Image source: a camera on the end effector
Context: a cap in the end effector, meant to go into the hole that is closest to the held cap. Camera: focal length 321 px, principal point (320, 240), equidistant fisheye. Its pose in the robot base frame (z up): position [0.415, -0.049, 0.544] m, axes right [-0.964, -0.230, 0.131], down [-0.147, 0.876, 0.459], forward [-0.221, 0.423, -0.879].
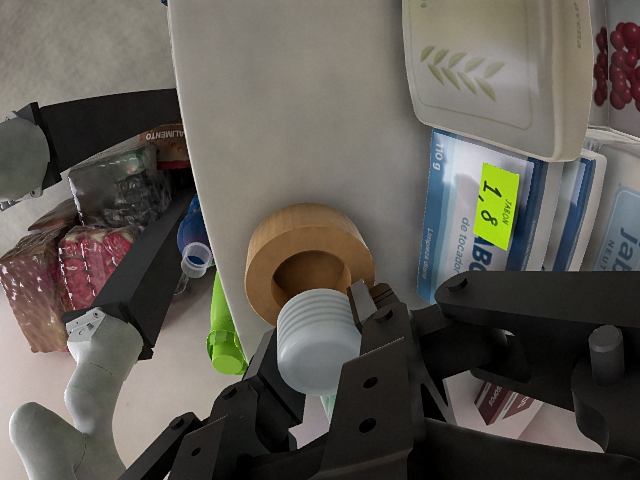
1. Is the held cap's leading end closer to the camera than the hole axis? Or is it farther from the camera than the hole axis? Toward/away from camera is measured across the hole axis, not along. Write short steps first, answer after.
Leading end at (319, 324), hole at (311, 285)
Gap along the axis ≈ 14.6 mm
Pushed straight in, it lands at (314, 300)
Its miss has a component of 14.3 px farther from the camera
Scale that way ≈ 2.04 px/mm
Offset = 14.3 / 2.04 = 7.0 mm
Answer: farther
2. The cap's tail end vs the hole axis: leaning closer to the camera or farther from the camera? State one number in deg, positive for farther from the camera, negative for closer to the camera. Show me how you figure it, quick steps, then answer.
Leading end at (319, 324)
20 mm back along its center line: (325, 362)
If it were straight, that would be at (327, 367)
The difference has a component of 4.6 px closer to the camera
At about 2.01 px/mm, that's 4.6 / 2.01 = 2.3 mm
Its tail end leans asin(2.3 / 20) = 7° that way, so its leading end points farther from the camera
Answer: -7
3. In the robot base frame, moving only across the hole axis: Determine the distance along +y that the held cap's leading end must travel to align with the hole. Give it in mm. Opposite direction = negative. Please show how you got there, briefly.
Move right ≈ -0.1 mm, along [-0.93, -0.36, 0.00]
Move farther from the camera ≈ -7.0 mm, along [-0.36, 0.93, 0.00]
y: -0.1 × -0.36 + -7.0 × 0.93 = -6.5 mm
Answer: -6.5
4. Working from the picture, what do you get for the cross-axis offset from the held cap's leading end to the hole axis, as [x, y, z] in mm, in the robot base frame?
[2.7, -6.5, 0.0]
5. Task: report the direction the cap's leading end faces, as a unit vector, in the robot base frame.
[-0.05, 0.10, -0.99]
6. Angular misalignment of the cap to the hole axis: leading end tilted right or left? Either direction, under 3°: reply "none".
none
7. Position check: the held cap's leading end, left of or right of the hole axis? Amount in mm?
0.1 mm right
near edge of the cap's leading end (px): (312, 289)
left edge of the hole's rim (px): (271, 293)
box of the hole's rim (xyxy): [270, 250, 351, 316]
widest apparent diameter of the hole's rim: 81 px
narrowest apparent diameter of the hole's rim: 66 px
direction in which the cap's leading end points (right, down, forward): [-0.10, -0.36, 0.93]
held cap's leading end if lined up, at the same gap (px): (316, 310)
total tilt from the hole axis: 7°
